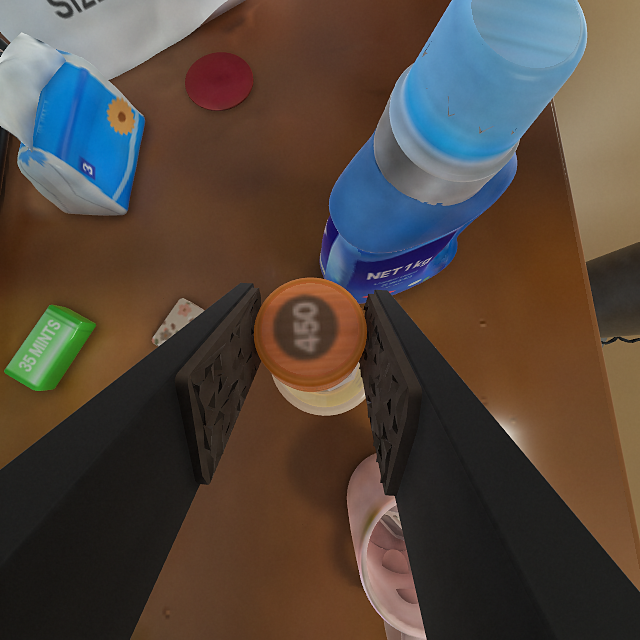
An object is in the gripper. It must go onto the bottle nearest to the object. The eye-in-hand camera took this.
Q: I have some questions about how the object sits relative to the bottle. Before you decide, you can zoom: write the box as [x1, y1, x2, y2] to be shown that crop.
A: [200, 260, 390, 450]
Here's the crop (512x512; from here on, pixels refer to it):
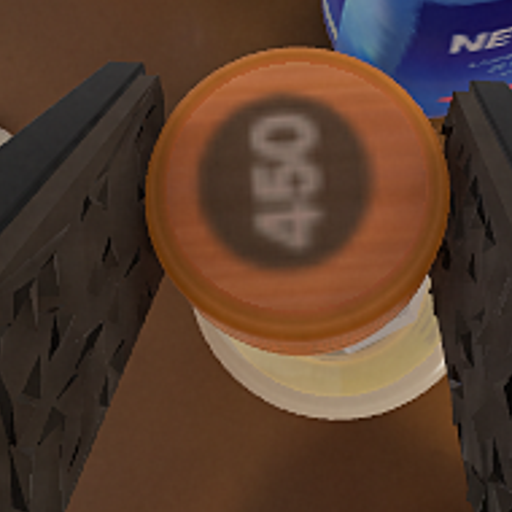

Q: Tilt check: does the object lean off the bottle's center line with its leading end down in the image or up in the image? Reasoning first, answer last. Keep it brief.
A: Leading end at (302, 223)
10 mm back along its center line: (299, 202)
If it were straight, that would be at (299, 216)
The difference has a component of 14.4 px up in the image
At about 9.07 px/mm, that's 14.4 / 9.07 = 1.6 mm
Its rear end leans asin(1.6 / 10) = 9° that way, so its leading end points down in the image
So: down

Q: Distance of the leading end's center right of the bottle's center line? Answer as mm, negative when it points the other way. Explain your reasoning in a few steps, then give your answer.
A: Leading end at (302, 223), bottle at (343, 257)
Gap along the axis ≈ 14.4 mm
Pushed straight on, it lands at (305, 230)
Its miss has a component of 38.2 px left
Scale that way ≈ 6.99 px/mm
Offset = 38.2 / 6.99 = 5.5 mm
So: -5.5

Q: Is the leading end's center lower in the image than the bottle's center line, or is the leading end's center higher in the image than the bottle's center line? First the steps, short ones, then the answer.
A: Leading end at (302, 223), bottle at (343, 257)
Gap along the axis ≈ 14.4 mm
Pushed straight on, it lands at (305, 230)
Its miss has a component of 27.3 px up in the image
Scale that way ≈ 7.03 px/mm
Offset = 27.3 / 7.03 = 3.9 mm
So: higher

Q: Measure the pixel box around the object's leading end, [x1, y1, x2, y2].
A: [173, 104, 430, 356]
